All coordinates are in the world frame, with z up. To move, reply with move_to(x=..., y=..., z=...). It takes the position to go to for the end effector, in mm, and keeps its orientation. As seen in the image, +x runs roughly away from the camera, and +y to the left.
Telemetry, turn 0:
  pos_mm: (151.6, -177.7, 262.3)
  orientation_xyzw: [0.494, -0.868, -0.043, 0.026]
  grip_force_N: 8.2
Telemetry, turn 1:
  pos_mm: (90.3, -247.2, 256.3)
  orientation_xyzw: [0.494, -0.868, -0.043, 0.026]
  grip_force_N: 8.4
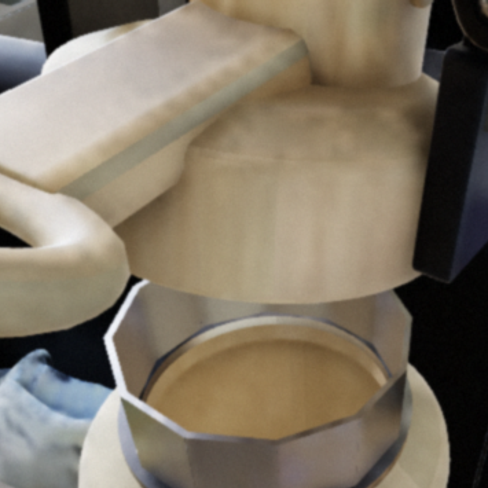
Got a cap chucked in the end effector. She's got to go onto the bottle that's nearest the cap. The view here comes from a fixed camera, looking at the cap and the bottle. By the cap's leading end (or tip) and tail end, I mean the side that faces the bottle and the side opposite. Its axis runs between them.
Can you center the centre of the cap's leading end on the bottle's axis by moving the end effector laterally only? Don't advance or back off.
move_to(x=86.4, y=-245.2, z=256.3)

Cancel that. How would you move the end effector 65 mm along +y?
move_to(x=90.3, y=-182.2, z=256.3)

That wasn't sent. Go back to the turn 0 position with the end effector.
move_to(x=151.6, y=-177.7, z=262.3)
